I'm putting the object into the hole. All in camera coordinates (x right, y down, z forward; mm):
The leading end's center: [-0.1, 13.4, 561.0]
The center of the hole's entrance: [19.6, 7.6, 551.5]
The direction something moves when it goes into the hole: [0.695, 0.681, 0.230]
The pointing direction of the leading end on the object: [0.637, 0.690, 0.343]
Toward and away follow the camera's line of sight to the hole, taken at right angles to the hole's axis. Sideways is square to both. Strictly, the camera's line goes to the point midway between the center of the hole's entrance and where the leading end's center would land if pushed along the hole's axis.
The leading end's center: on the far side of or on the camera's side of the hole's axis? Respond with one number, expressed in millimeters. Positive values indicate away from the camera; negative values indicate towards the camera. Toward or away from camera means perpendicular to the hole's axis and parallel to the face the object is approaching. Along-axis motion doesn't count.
+11.6
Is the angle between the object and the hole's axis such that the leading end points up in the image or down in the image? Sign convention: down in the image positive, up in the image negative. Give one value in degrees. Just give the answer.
+3
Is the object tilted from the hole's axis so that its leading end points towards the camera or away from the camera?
Away
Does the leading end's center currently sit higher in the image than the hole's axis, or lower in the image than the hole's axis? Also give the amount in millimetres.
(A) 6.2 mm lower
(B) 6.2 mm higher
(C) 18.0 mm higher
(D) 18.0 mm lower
D
